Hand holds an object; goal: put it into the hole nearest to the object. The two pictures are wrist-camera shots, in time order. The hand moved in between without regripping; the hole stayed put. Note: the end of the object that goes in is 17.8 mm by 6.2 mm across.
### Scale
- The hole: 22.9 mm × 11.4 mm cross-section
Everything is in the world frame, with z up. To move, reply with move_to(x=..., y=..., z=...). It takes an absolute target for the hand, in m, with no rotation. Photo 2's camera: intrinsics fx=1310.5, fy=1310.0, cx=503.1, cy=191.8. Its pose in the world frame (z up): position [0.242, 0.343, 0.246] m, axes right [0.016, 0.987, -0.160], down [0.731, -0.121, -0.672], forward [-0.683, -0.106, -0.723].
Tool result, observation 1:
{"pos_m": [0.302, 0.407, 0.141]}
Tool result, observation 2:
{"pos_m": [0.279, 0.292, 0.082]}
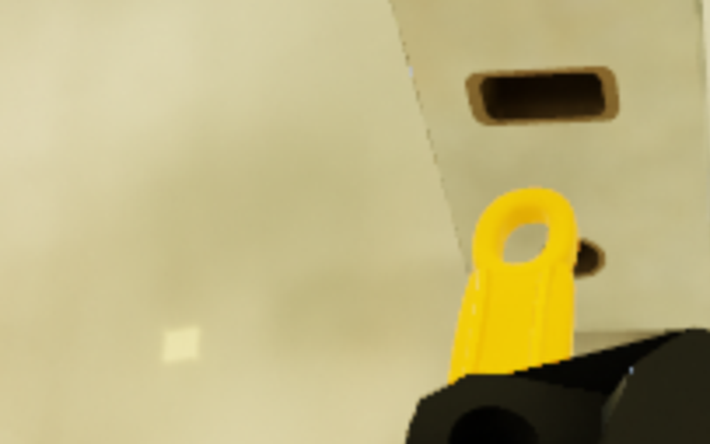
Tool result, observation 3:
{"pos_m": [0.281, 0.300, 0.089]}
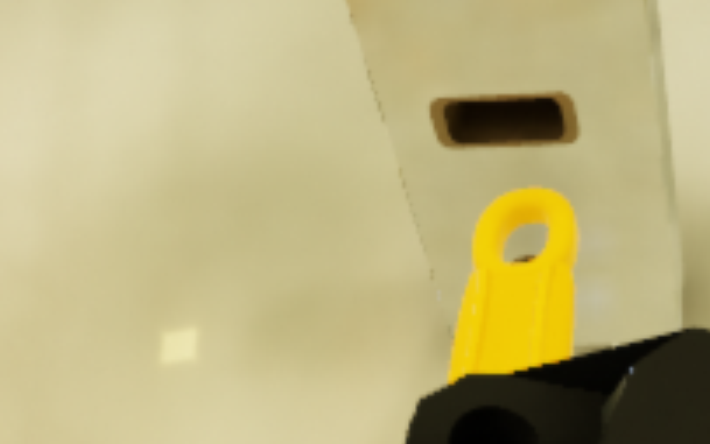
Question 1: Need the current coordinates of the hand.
[0.281, 0.300, 0.089]
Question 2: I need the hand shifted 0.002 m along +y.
move_to(x=0.281, y=0.302, z=0.089)
